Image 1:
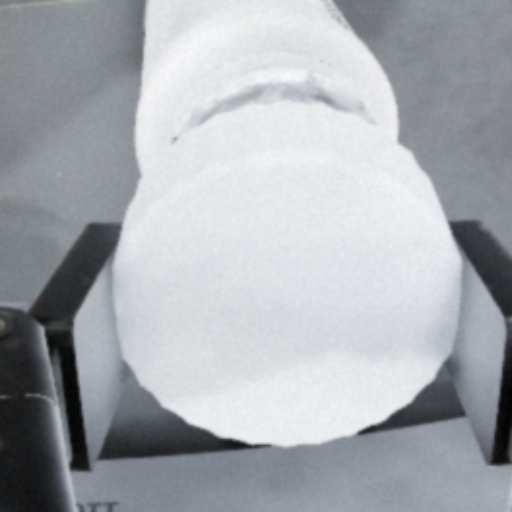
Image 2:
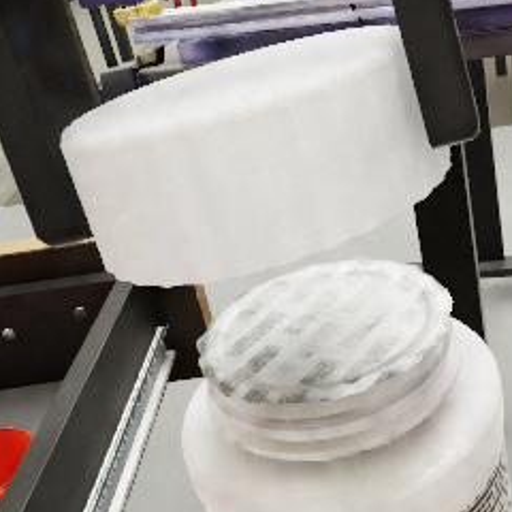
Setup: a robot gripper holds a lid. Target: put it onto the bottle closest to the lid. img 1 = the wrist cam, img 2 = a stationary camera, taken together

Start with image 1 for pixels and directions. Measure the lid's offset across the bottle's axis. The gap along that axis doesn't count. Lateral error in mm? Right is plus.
-2.2 mm

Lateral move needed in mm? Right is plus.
2.2 mm

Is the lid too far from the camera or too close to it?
Too far from the camera, by 1.4 mm.

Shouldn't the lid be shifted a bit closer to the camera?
Yes

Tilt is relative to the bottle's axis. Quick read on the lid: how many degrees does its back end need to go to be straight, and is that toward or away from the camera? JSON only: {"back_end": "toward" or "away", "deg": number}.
{"back_end": "away", "deg": 7}

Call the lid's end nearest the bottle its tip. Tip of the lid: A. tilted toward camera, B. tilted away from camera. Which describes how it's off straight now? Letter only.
B

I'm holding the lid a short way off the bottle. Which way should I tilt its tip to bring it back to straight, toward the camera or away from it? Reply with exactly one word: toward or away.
toward

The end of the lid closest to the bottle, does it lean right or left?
It leans right.
